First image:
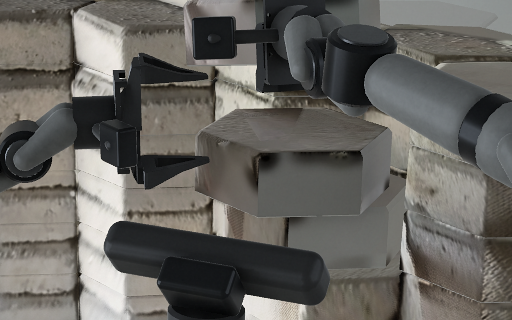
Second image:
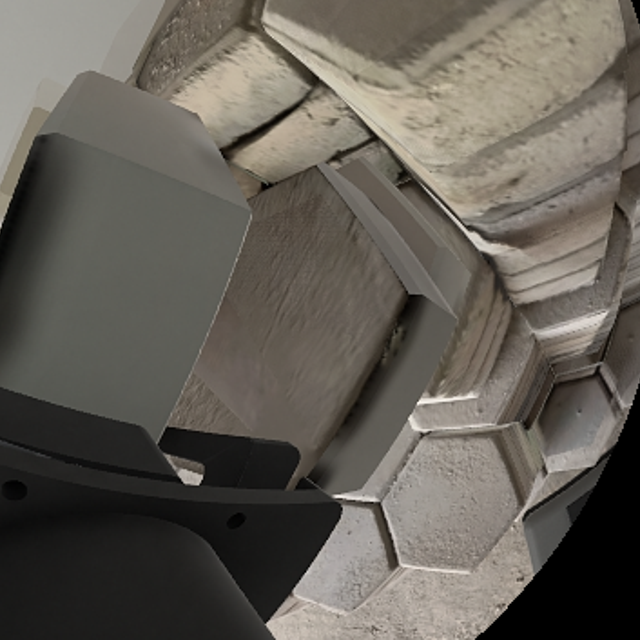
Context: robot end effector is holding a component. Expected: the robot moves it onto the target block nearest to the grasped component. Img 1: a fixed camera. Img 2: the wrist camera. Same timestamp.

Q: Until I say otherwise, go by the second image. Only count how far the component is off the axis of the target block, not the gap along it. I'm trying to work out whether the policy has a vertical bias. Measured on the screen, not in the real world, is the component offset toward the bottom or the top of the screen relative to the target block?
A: Bottom

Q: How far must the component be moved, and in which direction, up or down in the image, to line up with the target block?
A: 11 mm up

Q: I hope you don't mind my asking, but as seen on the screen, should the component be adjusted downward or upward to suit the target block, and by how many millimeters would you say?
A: Upward, 11 mm

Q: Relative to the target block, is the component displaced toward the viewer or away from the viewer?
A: Away from the viewer

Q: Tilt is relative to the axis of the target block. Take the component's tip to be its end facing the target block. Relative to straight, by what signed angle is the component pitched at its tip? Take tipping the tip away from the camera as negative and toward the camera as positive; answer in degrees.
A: +12°

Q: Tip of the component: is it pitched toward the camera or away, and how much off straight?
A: Toward, 12°

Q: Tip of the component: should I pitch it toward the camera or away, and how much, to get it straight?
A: Away, 12°
